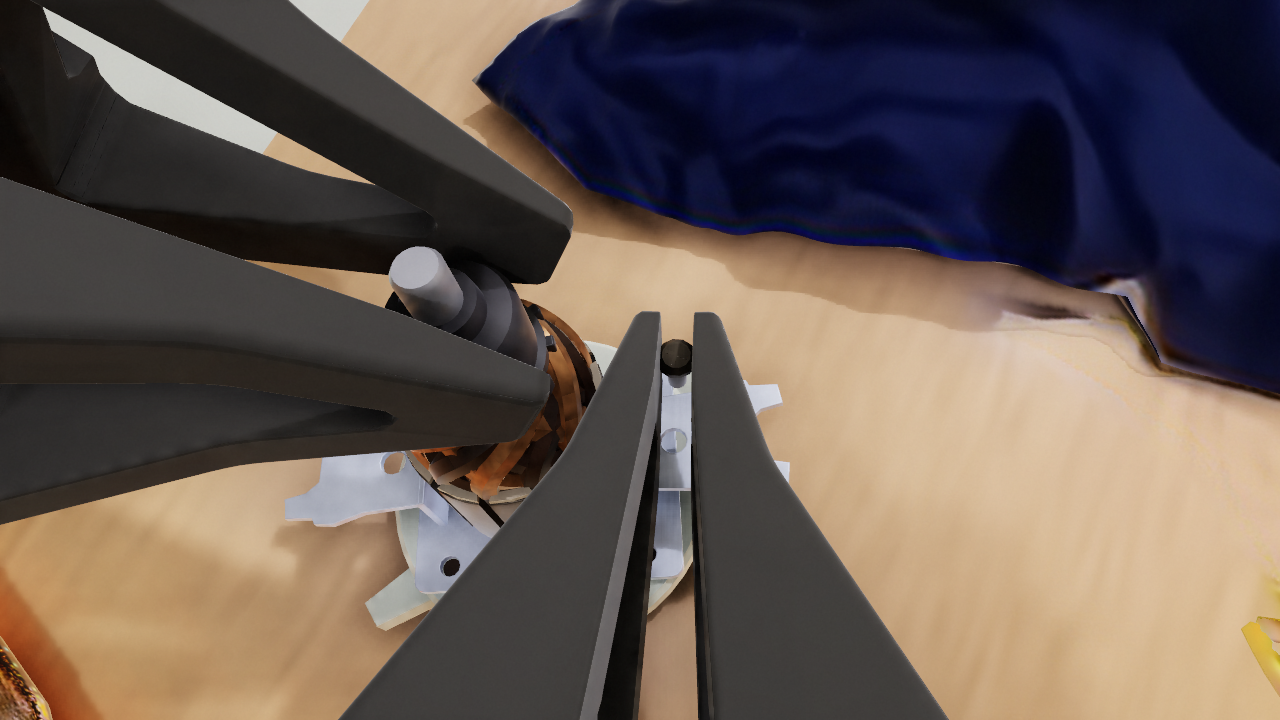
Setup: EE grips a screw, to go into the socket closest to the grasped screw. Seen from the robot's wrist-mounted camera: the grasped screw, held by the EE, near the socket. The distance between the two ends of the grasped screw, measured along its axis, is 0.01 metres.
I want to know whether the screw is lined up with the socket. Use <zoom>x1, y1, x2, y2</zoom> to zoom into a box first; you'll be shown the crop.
<zoom>610, 320, 780, 490</zoom>
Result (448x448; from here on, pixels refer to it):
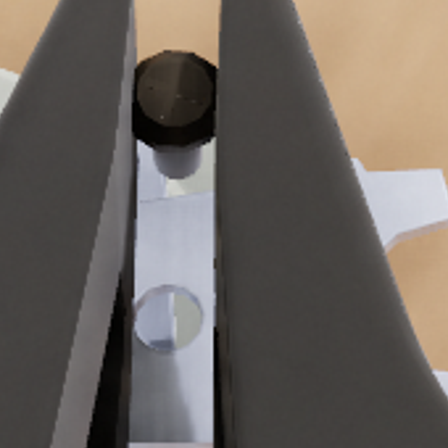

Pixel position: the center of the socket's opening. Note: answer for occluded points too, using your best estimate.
(167, 317)

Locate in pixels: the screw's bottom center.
(177, 160)

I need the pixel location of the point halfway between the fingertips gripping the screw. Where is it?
(179, 51)

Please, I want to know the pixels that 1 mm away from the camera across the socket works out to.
15.6

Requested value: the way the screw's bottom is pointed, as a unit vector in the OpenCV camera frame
[0.06, 0.38, 0.92]

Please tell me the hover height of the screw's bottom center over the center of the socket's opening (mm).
13 mm

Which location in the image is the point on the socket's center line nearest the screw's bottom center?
(148, 235)

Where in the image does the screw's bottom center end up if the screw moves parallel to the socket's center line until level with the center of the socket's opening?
(193, 247)

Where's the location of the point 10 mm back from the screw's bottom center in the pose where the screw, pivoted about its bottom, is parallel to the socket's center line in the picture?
(163, 80)

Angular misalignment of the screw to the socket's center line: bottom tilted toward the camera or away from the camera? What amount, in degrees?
away, 4°

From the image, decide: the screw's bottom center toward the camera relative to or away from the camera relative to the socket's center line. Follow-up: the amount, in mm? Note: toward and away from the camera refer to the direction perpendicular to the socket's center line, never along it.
away, 4 mm
